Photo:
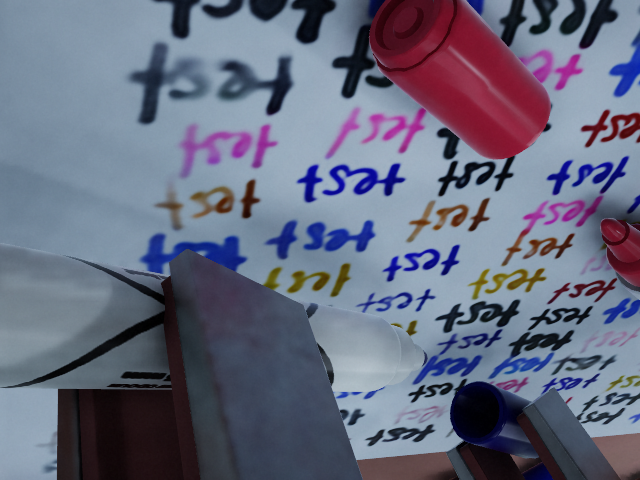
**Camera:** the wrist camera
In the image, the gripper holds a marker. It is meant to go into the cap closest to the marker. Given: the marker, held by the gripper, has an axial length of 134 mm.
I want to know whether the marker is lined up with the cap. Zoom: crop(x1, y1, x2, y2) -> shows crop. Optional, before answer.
crop(300, 190, 590, 480)
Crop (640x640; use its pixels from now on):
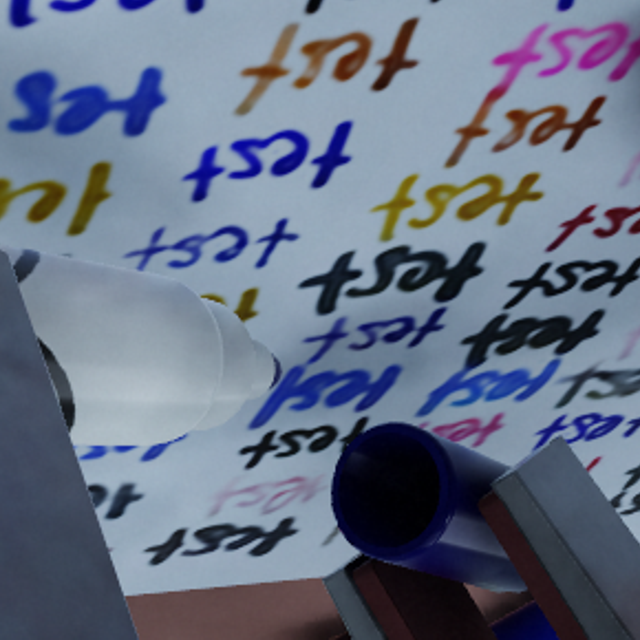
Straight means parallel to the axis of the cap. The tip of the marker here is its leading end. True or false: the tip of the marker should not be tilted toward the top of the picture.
True
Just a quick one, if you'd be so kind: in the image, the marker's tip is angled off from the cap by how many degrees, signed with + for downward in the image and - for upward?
-7°
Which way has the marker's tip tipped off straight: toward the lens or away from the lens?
Away from the lens, by 10°.
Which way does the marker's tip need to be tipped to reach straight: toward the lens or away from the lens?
Toward the lens, by 10°.
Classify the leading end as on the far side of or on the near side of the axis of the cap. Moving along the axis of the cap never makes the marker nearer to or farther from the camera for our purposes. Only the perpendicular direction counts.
Near side
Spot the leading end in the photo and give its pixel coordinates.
(276, 372)
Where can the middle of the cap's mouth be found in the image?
(388, 489)
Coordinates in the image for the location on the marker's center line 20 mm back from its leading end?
(185, 362)
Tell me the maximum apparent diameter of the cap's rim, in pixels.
116
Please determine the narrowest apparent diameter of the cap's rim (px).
101
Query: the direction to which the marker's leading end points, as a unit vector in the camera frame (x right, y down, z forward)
[0.55, 0.17, 0.82]
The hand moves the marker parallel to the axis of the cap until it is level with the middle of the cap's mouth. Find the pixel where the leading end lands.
(416, 429)
